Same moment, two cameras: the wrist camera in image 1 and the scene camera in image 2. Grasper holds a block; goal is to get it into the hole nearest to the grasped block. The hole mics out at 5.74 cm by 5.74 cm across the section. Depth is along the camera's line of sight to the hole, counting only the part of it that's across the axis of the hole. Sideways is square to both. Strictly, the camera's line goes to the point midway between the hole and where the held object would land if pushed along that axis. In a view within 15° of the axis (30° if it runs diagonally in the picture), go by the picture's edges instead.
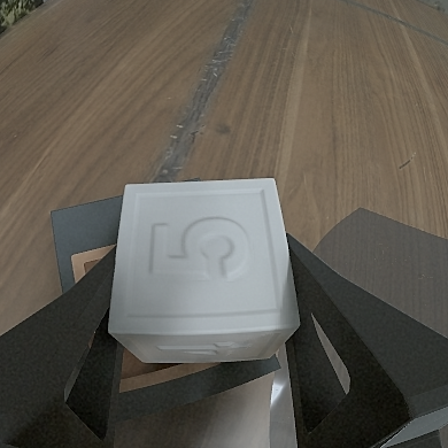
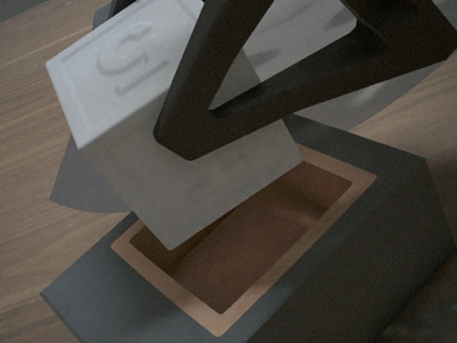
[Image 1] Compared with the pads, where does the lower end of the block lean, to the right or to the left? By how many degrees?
1 deg right
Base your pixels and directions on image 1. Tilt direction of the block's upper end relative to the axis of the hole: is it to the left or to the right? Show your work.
Lower end at (204, 304)
50 mm back along its center line: (201, 249)
If it were straight, that would be at (225, 258)
The difference has a component of 24.6 px to the left
At about 3.44 px/mm, that's 24.6 / 3.44 = 7.2 mm
Its upper end leans asin(7.2 / 50) = 8° that way, so its lower end points to the right
=> left
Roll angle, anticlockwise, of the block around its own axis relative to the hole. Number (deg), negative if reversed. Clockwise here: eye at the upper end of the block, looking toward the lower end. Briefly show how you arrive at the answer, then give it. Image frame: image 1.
Across its lower end, its midline runs from (144, 304) to (265, 300)
Matched to the hole, that would run from (146, 322) to (260, 283)
So it's rolled about 18° clockwise
=> -18
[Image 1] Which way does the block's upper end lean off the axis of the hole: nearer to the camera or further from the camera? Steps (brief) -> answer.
Lower end at (204, 304)
50 mm back along its center line: (201, 249)
If it were straight, that would be at (225, 258)
The difference has a component of 4.5 px further from the camera
At about 3.11 px/mm, that's 4.5 / 3.11 = 1.4 mm
Its upper end leans asin(1.4 / 50) = 2° that way, so its lower end points nearer to the camera
=> further
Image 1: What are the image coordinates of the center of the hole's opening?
(157, 304)
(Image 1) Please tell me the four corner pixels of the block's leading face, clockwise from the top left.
(147, 252), (258, 248), (270, 358), (141, 362)
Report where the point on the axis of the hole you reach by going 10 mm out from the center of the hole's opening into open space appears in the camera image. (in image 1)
(157, 298)
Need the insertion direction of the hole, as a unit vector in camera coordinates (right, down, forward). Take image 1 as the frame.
[-0.06, 0.61, 0.79]
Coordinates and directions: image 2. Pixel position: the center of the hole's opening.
(233, 213)
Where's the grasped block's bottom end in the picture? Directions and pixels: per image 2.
(209, 162)
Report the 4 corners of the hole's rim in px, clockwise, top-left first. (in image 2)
(126, 241), (243, 135), (356, 182), (220, 317)
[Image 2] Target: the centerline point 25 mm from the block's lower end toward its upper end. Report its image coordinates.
(174, 113)
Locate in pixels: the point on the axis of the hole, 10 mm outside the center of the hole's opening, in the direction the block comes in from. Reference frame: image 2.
(220, 192)
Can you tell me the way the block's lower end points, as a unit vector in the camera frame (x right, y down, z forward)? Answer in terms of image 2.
[0.42, 0.61, 0.68]
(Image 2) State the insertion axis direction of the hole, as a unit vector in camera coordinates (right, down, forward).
[0.42, 0.71, 0.57]
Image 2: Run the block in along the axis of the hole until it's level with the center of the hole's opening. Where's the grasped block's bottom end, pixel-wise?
(220, 181)
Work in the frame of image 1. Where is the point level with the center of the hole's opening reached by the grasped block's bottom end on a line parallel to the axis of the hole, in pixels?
(202, 309)
